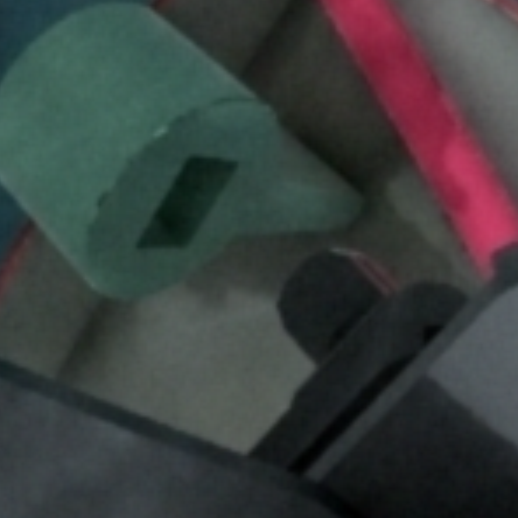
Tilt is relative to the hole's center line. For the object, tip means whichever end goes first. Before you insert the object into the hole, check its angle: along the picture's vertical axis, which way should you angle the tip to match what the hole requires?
Down

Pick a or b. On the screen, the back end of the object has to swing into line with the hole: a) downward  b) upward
b

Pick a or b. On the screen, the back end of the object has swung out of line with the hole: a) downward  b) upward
a

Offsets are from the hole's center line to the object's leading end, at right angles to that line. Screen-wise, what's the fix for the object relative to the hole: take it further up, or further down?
Take it further down on the screen.

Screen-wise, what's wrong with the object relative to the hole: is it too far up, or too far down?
It's too far up on the screen.

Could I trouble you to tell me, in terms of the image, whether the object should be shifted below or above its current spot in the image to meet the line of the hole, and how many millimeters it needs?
Below, 7.7 mm
